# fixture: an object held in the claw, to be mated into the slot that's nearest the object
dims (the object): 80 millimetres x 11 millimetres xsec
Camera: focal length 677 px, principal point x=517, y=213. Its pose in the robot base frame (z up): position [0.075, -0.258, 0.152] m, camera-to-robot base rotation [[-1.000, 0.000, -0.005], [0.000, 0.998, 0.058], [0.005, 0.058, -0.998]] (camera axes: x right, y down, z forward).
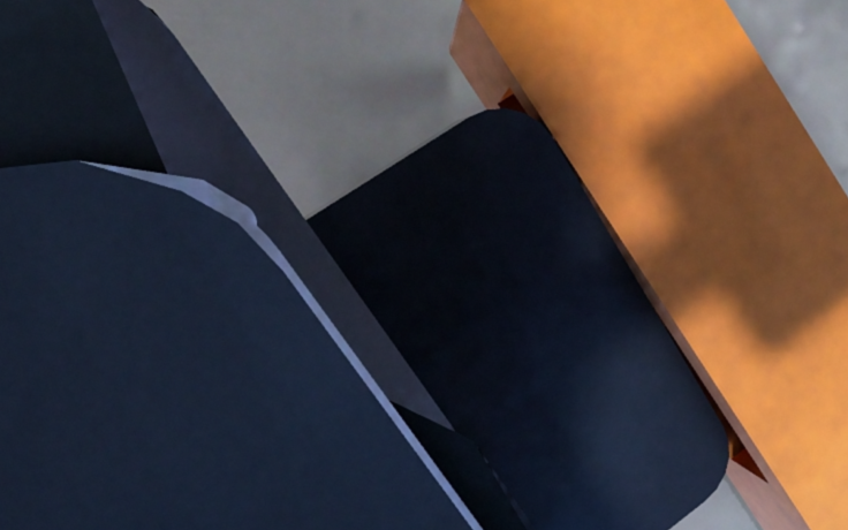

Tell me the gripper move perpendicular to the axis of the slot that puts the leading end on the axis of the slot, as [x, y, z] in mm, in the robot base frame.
[-0.2, 1.5, -3.4]

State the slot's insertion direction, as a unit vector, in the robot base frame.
[-0.82, -0.54, -0.20]

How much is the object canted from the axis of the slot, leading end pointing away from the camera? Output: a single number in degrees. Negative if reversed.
-1

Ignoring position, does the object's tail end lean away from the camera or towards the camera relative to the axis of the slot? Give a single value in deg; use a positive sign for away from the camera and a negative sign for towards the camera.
1

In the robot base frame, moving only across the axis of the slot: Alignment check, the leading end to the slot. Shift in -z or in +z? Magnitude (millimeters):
3 mm -z

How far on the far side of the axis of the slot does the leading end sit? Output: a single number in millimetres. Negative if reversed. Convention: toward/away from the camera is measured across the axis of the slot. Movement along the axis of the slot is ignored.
-4

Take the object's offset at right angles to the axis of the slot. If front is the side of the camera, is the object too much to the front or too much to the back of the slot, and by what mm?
Too much to the front, 4 mm.

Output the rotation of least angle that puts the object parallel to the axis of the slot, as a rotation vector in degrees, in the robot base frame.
[0, -1, 0]

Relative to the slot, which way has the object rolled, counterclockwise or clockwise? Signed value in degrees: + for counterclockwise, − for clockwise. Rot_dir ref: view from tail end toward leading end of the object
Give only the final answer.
-9

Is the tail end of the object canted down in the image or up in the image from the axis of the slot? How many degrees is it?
1° up

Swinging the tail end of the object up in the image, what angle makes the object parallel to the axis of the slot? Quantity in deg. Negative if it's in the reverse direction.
-1

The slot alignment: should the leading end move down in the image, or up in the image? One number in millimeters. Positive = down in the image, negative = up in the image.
1

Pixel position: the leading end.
x=629, y=283

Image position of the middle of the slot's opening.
x=628, y=287

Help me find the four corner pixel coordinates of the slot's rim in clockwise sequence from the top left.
x=509, y=87, x=769, y=484, x=731, y=459, x=497, y=103

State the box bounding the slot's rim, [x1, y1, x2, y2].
[497, 87, 769, 484]

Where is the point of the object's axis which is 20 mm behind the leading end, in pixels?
x=537, y=348

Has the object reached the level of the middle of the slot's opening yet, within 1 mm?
yes

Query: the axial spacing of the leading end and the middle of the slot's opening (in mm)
0

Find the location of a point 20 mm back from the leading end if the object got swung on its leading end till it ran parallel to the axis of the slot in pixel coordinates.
x=538, y=349

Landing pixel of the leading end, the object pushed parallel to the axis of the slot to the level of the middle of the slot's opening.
x=631, y=282
